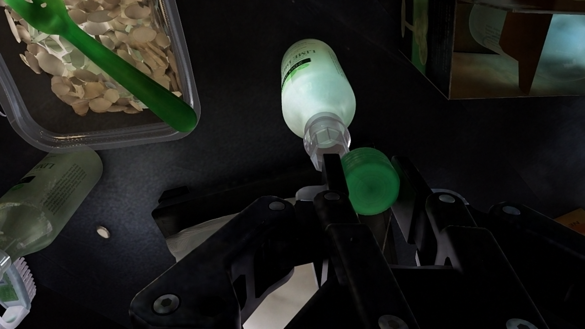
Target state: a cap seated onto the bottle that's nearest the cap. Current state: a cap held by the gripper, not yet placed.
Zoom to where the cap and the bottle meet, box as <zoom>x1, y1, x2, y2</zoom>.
<zoom>280, 70, 440, 230</zoom>
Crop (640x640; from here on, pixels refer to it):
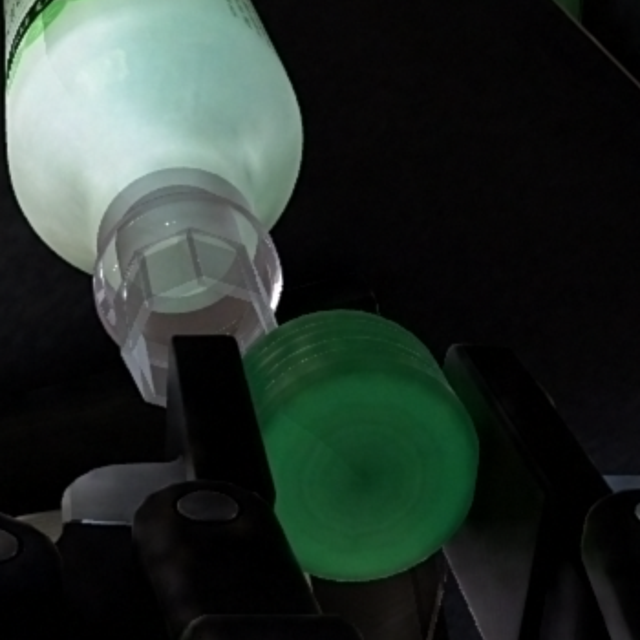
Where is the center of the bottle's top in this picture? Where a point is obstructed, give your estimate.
(202, 348)
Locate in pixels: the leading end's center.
(330, 411)
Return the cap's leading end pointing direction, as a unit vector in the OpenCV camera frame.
[0.00, -0.35, 0.93]
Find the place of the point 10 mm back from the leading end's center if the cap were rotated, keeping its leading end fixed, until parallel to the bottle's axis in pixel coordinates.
(348, 461)
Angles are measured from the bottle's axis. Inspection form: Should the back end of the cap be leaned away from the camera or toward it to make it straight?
The back end should be leaned 10° away from the camera.
